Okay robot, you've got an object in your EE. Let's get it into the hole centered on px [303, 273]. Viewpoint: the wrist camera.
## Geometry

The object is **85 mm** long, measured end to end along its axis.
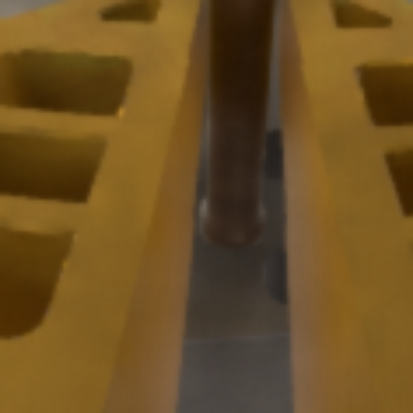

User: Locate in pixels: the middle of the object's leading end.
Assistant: (232, 228)
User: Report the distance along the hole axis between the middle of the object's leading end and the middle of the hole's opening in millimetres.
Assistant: 5.8 mm
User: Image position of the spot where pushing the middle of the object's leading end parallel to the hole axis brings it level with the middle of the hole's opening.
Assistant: (233, 251)
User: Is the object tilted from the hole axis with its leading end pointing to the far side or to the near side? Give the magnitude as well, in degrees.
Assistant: 0.4 degrees to the far side
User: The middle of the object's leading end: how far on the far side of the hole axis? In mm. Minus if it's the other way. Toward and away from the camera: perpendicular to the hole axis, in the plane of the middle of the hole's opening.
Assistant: 4.2
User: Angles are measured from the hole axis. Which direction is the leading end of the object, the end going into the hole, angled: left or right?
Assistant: left
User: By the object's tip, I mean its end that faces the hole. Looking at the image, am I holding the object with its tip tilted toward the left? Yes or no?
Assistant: Yes
